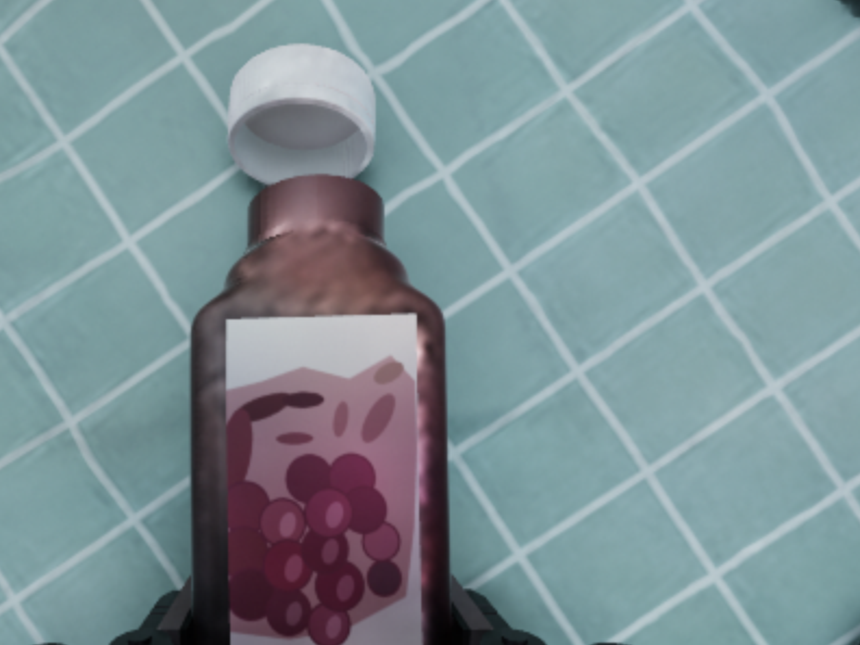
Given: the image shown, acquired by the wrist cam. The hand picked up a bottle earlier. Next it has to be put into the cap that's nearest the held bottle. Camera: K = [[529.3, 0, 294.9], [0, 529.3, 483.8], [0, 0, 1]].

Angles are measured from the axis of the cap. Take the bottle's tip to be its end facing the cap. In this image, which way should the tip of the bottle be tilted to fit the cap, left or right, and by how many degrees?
Right, 3 degrees

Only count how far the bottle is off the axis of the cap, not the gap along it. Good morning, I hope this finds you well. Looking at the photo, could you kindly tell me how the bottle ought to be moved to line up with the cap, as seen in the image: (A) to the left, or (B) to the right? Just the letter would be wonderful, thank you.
A

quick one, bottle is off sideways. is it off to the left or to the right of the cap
to the right

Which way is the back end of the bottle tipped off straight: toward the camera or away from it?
The back end is tipped toward the camera.

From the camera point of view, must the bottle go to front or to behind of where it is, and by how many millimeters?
To behind, 8.1 mm
